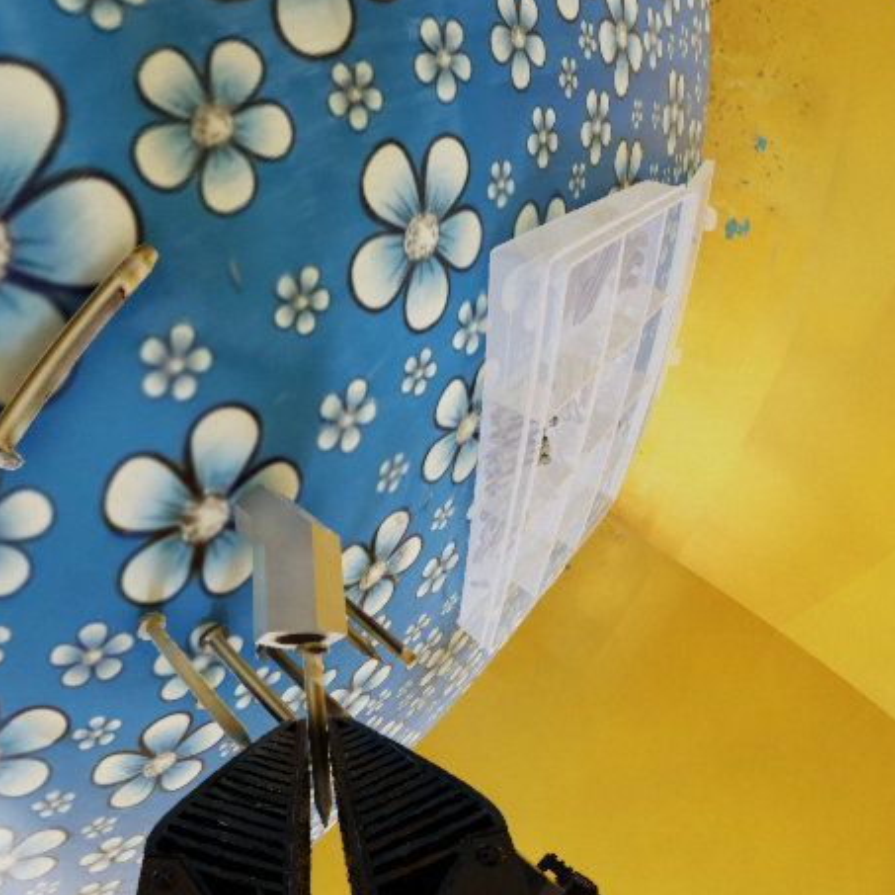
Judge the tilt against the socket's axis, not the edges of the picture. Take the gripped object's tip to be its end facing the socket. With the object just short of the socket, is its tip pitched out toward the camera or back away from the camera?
Out toward the camera

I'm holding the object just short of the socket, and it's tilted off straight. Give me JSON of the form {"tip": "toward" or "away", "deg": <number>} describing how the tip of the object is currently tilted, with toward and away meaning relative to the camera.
{"tip": "toward", "deg": 10.3}

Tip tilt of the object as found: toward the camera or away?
As found, the tip is tilted 10.3° toward the camera.

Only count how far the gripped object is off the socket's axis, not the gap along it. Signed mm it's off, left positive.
-3 mm

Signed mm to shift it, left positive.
3 mm

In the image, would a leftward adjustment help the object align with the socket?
Yes
